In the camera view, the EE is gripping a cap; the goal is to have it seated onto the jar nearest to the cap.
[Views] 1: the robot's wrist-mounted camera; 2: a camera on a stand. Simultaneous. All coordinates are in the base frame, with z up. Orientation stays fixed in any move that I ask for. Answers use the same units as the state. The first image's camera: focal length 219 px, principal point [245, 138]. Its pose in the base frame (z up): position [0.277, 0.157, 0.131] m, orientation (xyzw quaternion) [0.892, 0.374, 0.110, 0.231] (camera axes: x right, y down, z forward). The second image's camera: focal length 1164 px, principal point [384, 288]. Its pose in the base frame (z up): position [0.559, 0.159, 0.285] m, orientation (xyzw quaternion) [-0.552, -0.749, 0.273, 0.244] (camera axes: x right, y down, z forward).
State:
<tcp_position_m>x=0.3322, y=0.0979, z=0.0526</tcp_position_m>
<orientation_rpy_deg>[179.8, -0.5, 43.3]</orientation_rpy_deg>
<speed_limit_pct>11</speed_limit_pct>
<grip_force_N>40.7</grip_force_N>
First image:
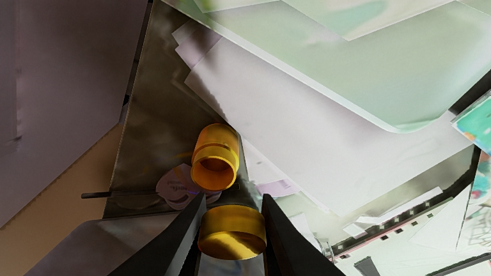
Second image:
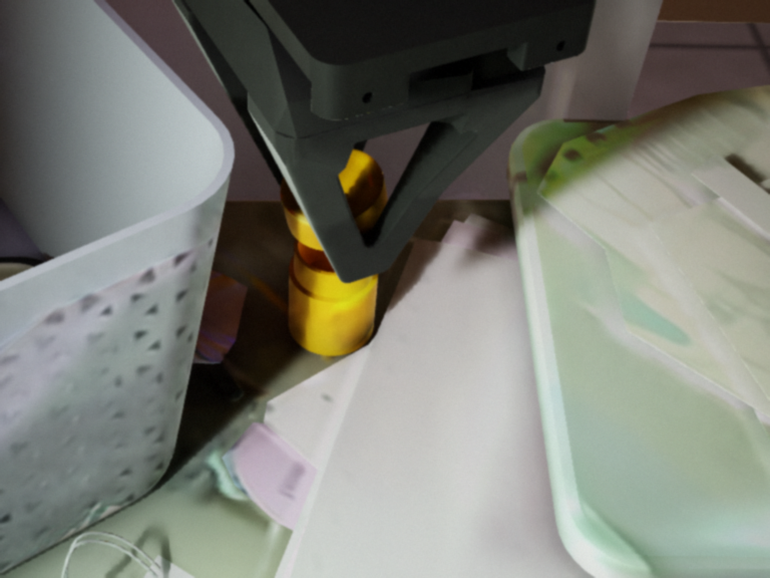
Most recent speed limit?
11%

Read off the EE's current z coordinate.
0.0526
